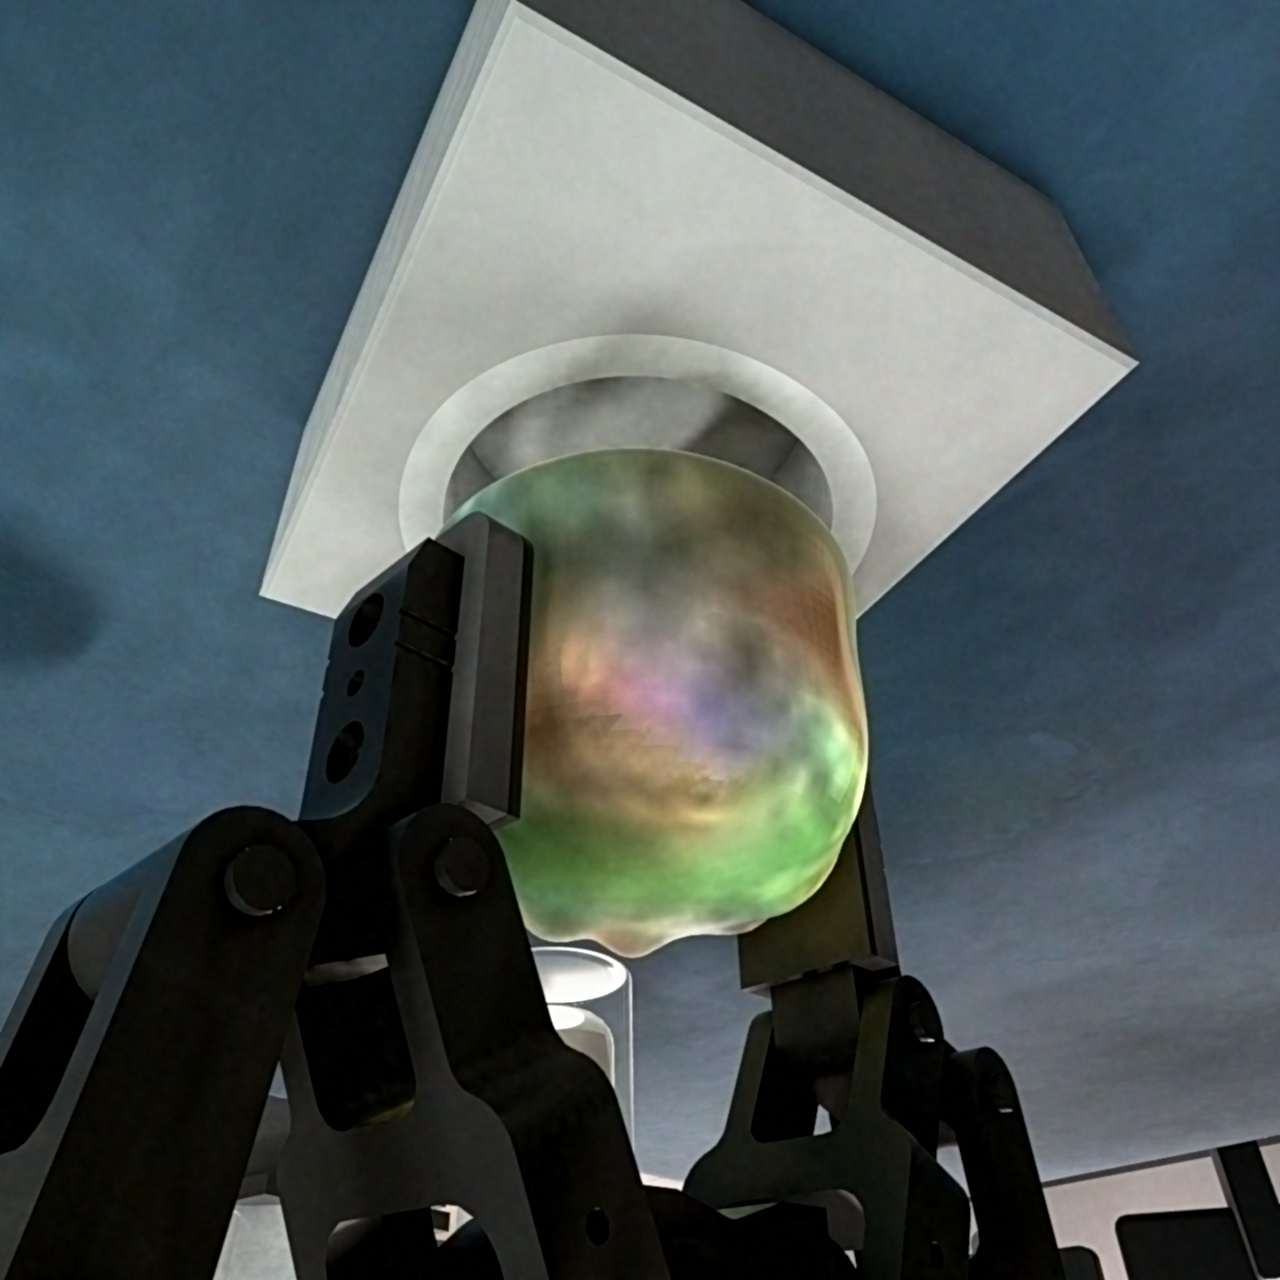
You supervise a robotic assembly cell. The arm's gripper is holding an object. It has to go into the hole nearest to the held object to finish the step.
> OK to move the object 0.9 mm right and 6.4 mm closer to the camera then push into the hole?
No. That move goes the wrong way. Tilt the object's rear end 4 degrees closer to the camera, pivoting on its leading end. Shift the object 0.9 mm right and 6.4 mm farther from the camera. Then slide it straight in.
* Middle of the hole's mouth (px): (638, 532)
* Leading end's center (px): (633, 586)
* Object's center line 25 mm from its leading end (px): (637, 734)
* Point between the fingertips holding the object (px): (646, 674)
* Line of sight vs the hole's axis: 45 degrees
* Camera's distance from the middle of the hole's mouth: 17.2 cm
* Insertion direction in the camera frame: [-0.02, -0.78, 0.63]
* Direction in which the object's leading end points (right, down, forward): [-0.02, -0.82, 0.57]
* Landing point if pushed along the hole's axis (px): (632, 503)
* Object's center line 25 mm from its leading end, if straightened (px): (637, 727)
